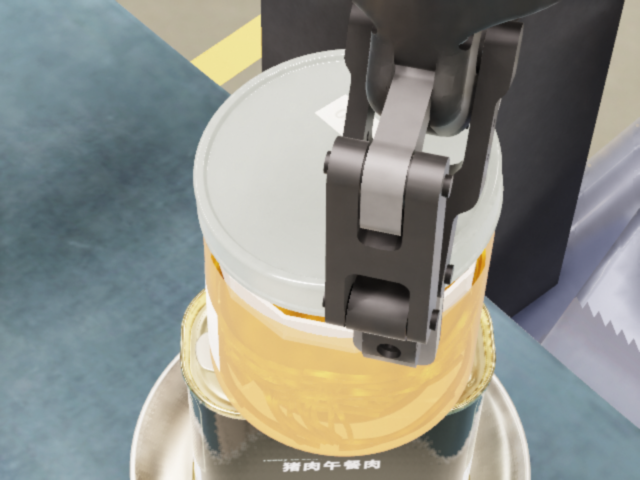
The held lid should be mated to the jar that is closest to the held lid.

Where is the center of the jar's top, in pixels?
[348, 217]
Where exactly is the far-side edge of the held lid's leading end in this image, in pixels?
[355, 76]
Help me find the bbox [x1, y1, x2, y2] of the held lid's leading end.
[198, 76, 503, 318]
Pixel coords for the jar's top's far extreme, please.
[354, 113]
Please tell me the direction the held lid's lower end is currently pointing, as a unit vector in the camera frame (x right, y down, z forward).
[0.07, 0.59, 0.80]
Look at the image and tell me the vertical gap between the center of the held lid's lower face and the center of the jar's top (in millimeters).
12 mm
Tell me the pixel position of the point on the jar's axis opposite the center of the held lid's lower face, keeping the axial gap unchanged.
[349, 191]
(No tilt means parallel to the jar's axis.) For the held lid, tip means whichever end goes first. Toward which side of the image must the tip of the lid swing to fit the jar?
Left
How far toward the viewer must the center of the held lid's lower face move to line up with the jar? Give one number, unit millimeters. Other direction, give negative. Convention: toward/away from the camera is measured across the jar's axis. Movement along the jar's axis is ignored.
0
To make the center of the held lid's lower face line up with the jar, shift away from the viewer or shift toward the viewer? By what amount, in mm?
0 mm
